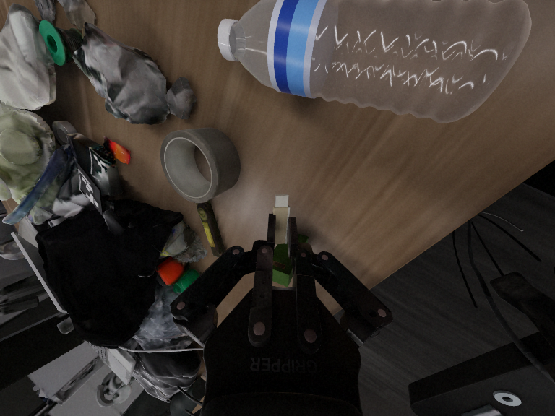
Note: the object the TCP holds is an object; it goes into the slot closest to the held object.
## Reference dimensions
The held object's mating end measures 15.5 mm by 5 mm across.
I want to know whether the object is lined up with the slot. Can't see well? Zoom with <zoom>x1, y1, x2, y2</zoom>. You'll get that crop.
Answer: <zoom>260, 180, 360, 280</zoom>
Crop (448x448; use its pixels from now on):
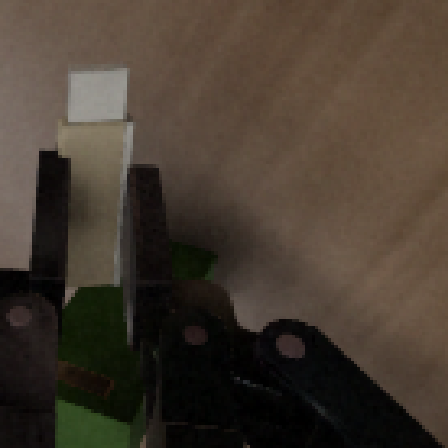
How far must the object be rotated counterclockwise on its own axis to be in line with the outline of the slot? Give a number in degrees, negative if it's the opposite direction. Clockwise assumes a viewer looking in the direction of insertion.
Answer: -35
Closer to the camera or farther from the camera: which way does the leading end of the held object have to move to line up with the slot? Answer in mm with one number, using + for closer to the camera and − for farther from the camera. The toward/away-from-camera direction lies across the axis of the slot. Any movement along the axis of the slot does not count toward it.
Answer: 1
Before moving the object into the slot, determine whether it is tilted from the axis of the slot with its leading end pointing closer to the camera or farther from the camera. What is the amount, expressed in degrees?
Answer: farther, 1°
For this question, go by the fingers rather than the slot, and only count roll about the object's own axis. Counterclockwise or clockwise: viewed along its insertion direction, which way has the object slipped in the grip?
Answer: It has slipped counterclockwise in the grip.
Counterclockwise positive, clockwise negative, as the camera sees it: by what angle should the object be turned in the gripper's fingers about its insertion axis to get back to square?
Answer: -12°
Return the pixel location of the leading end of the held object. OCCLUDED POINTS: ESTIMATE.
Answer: [86, 282]
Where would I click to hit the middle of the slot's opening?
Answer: [76, 376]
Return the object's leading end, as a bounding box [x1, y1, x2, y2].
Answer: [52, 272, 120, 290]
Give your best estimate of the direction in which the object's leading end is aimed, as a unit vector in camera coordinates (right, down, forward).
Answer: [-0.04, 0.87, 0.49]
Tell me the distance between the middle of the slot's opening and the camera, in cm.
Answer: 22.1 cm
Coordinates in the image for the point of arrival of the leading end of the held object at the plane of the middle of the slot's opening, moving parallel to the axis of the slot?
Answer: [78, 373]
